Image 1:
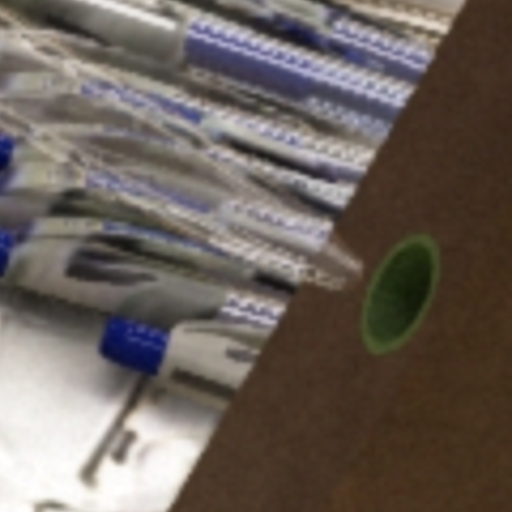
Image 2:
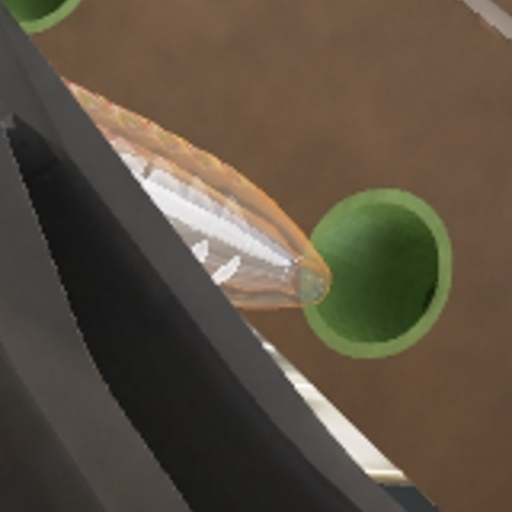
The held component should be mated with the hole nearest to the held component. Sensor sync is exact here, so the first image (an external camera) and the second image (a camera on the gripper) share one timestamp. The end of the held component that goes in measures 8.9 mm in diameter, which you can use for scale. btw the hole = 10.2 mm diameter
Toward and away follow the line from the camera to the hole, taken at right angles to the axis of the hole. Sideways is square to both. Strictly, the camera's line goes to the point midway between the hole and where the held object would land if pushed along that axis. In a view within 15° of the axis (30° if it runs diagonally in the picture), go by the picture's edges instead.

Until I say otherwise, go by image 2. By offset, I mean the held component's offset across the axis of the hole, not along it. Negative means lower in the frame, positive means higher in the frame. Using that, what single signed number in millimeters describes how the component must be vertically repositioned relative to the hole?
+2 mm

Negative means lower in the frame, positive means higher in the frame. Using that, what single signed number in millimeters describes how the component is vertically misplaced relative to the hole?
-2 mm

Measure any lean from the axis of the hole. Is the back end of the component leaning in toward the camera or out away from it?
toward

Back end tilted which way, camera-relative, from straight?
Toward the camera.

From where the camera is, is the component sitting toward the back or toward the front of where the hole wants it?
back

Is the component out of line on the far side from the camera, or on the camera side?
On the far side from the camera, 1 mm.

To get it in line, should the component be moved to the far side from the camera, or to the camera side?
To the camera side, 1 mm.
